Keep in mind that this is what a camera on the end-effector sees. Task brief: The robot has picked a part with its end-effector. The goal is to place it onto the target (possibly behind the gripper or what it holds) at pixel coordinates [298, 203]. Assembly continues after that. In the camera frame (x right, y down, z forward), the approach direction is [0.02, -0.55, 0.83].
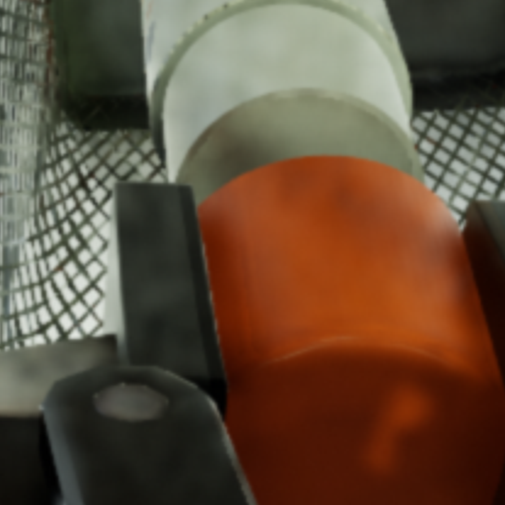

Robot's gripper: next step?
Swing the part's rear end 5 degrees to the near side, pivoting on its leading end. Shift the part 0.0017 m to the near side. Then slide it straight on.
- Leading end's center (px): x=313, y=283
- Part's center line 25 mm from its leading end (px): x=346, y=468
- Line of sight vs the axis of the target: 29 degrees
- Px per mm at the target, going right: 10.7
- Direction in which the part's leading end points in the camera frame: [0.01, -0.62, 0.78]
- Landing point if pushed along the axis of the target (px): x=300, y=219
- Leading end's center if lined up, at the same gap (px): x=310, y=267
